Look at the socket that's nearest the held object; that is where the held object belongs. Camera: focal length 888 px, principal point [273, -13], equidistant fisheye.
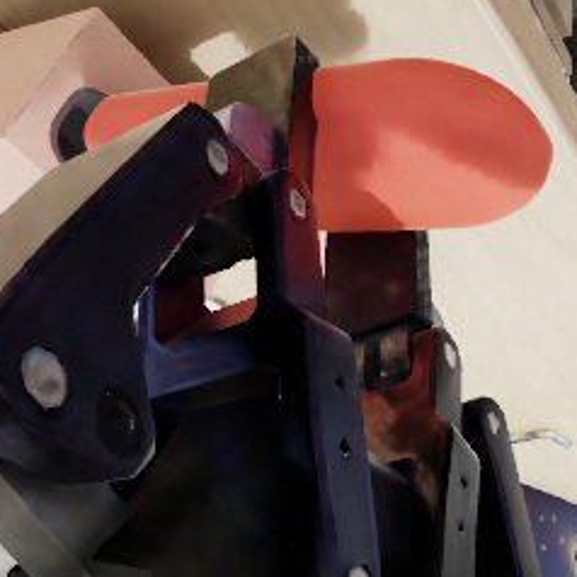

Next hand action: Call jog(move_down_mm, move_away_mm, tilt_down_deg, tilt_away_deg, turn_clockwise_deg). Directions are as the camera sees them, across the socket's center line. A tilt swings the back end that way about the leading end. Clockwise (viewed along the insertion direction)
jog(0.6, 1.8, 0, 0, 0)
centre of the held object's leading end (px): [146, 163]
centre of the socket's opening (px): [123, 166]
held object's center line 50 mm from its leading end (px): [289, 156]
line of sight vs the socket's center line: 35.4 degrees
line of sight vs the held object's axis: 36.4 degrees
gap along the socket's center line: 13 mm
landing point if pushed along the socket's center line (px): [117, 164]
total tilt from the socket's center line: 0.5 degrees
